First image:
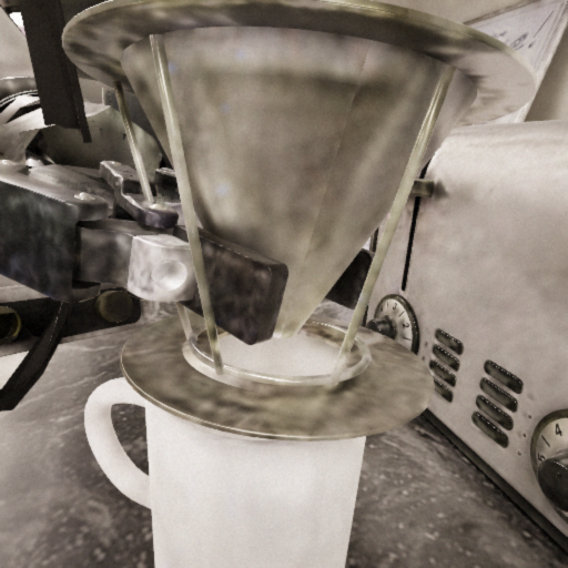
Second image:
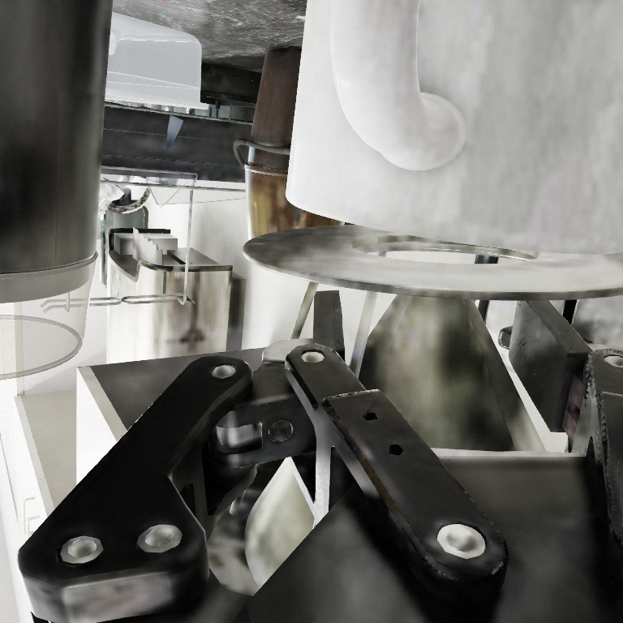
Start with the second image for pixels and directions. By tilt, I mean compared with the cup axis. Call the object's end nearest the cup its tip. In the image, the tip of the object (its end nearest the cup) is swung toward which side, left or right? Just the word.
left

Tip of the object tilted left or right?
Left

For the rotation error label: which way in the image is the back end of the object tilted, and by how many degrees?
Right, 6°

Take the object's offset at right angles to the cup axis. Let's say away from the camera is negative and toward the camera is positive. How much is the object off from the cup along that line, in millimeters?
-6.6 mm
